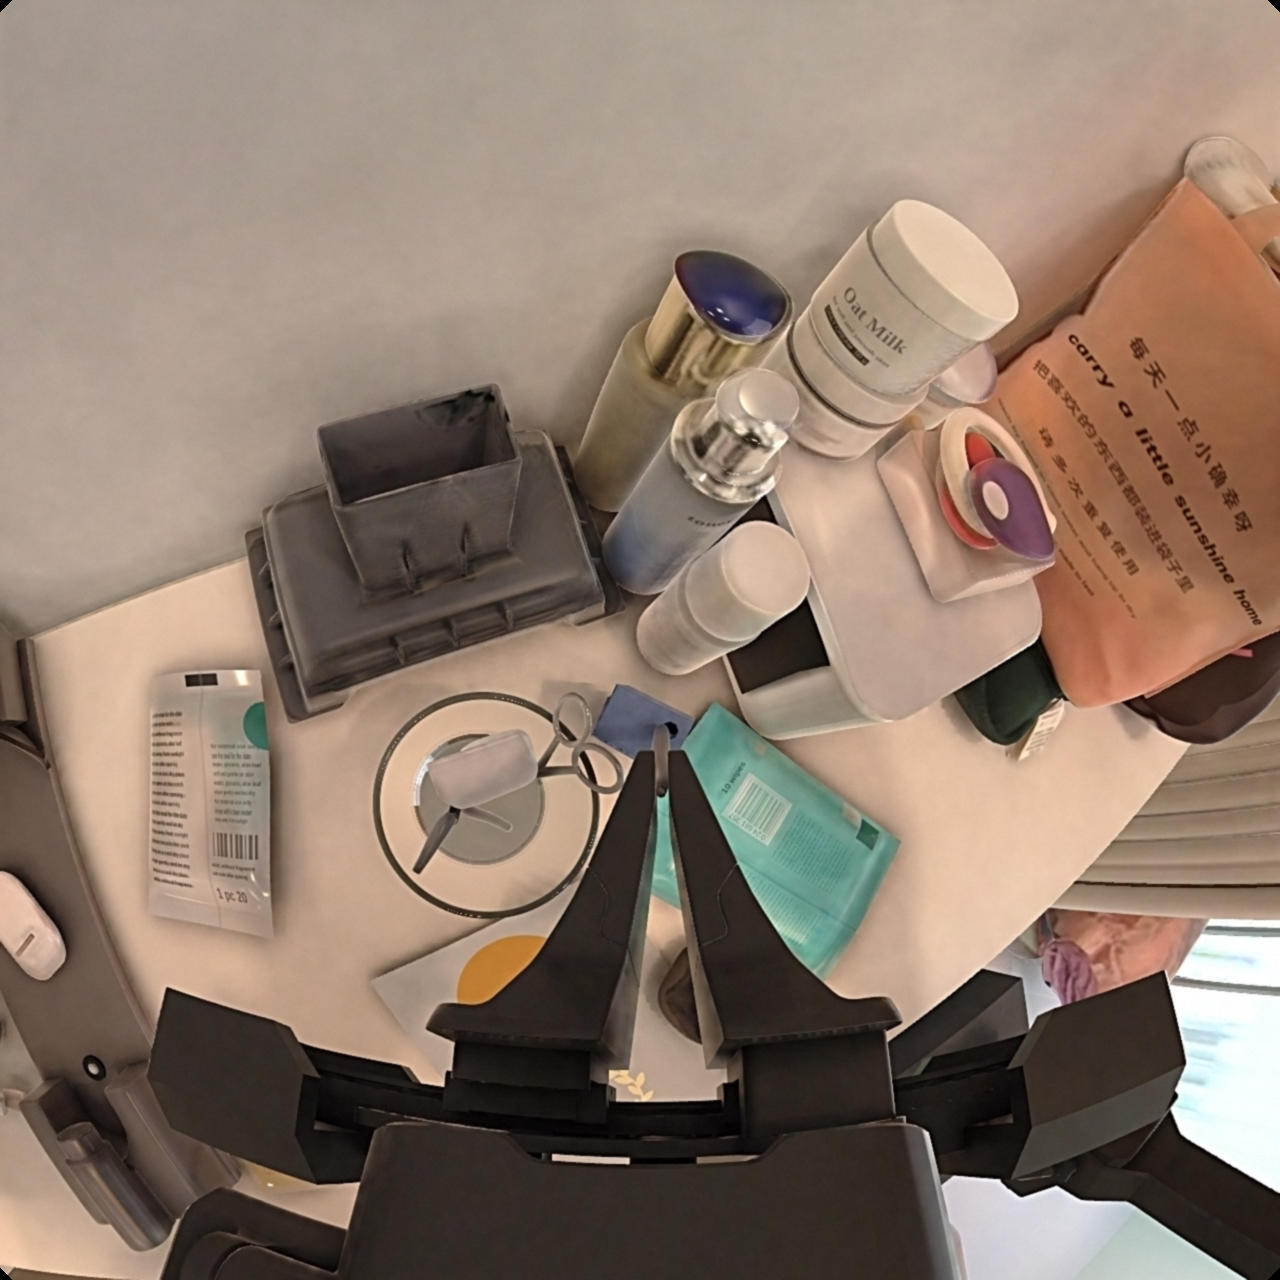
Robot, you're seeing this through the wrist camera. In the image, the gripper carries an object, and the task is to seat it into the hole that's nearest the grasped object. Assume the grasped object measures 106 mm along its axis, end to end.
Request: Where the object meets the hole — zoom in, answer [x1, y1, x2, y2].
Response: [620, 690, 720, 790]
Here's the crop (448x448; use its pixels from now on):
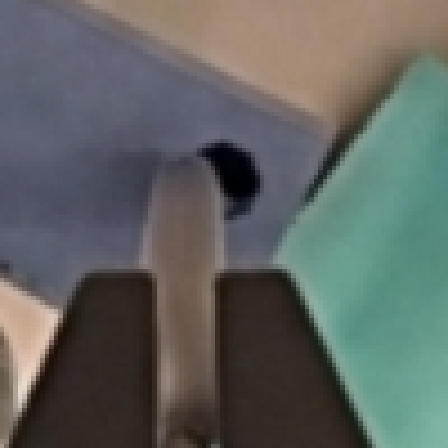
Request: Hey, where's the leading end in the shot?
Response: (187, 181)
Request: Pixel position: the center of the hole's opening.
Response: (222, 181)
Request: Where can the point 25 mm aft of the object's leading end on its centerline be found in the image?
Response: (187, 224)
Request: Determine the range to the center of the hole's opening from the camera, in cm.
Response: 24.3 cm
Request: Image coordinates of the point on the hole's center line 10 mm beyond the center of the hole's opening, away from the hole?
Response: (215, 188)
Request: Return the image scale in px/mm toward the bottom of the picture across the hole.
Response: 11.4
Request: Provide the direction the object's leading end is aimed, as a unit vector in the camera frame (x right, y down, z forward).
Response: [0.03, 0.01, 1.00]
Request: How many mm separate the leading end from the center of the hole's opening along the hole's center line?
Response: Hard to tell when looking along the axis: roughly 0 to 15 mm. A look from the side would settle it.
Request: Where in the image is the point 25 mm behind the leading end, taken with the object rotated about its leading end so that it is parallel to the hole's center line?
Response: (164, 201)
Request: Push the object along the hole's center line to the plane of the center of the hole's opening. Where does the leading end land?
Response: (188, 180)
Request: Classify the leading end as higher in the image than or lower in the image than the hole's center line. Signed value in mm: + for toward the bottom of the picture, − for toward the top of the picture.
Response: -0.1
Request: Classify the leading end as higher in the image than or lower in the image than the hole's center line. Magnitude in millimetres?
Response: Higher, 0.1 mm
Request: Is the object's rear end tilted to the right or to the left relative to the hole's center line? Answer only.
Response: Right
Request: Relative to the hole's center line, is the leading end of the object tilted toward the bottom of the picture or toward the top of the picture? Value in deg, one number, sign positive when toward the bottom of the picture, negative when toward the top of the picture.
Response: -4
